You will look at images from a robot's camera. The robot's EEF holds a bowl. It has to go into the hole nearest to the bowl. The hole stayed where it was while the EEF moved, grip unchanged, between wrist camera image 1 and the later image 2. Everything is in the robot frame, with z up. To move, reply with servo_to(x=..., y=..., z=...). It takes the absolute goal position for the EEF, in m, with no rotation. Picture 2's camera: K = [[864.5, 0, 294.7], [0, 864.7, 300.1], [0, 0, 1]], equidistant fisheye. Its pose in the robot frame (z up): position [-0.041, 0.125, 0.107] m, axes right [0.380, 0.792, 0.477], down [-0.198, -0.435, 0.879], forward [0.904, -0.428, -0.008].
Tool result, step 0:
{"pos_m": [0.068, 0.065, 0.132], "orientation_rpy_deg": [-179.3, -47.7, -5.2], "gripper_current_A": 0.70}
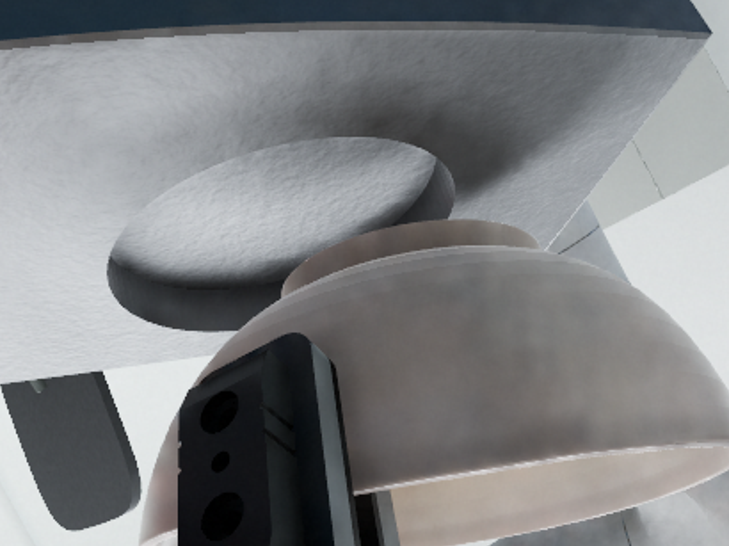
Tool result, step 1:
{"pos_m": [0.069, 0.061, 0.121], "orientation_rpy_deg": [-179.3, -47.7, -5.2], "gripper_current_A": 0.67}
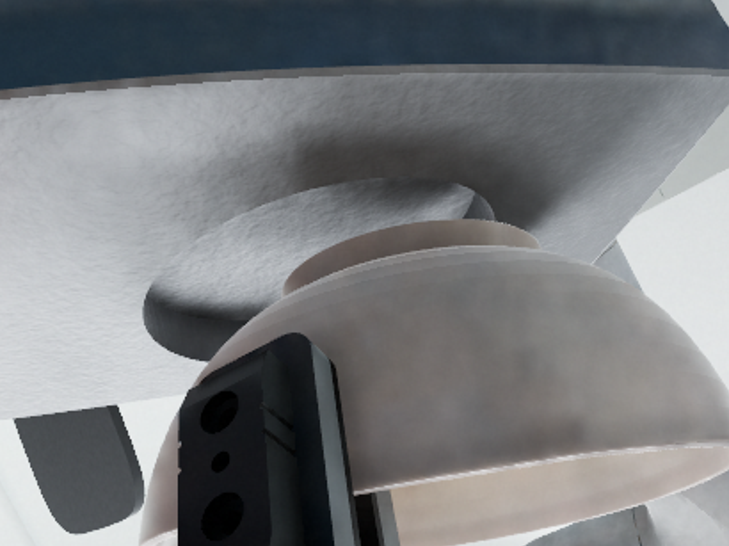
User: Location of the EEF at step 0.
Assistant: [0.068, 0.065, 0.132]
